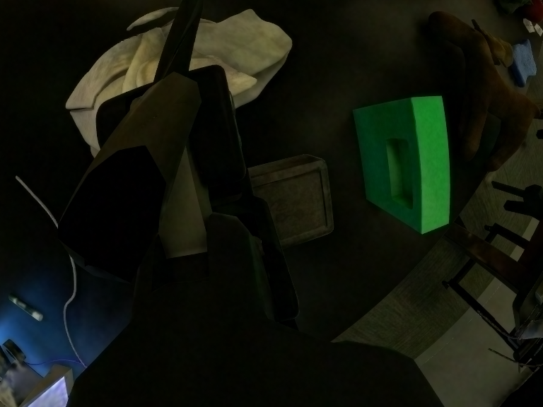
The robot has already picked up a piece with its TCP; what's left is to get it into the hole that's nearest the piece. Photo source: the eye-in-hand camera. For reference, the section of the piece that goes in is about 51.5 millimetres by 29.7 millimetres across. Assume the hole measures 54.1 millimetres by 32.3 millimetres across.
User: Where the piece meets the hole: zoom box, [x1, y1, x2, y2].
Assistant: [240, 70, 460, 290]
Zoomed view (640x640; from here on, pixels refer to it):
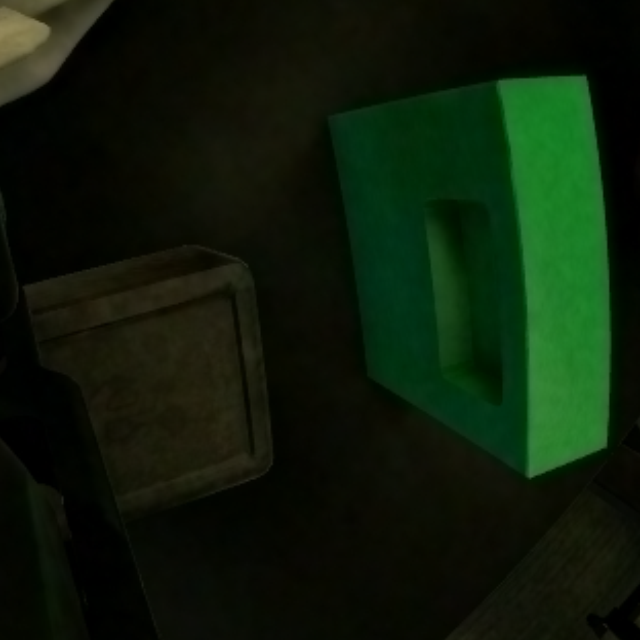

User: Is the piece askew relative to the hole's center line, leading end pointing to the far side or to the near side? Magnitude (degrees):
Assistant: far side, 9°

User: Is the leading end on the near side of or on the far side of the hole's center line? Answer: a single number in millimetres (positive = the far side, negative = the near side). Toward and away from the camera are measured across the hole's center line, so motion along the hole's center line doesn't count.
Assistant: -6

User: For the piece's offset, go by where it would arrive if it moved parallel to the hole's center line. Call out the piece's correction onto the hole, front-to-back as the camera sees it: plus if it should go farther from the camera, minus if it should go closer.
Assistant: +6 mm

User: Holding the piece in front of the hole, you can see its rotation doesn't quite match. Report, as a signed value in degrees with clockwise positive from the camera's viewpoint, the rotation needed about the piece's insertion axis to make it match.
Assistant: -5 degrees

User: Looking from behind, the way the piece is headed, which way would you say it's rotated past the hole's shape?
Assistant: Clockwise.

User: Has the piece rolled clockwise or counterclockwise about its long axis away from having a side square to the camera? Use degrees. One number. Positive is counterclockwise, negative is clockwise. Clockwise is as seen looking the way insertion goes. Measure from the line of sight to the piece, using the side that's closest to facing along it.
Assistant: -22

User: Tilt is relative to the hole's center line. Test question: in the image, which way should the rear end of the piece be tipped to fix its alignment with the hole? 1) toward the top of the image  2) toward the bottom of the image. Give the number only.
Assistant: 1
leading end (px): (242, 353)
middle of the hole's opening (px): (464, 298)
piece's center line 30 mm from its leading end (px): (122, 388)
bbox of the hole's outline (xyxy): [421, 197, 503, 410]
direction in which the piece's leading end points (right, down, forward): [0.95, -0.27, 0.16]
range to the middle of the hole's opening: 19.3 cm
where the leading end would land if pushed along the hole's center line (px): (474, 295)
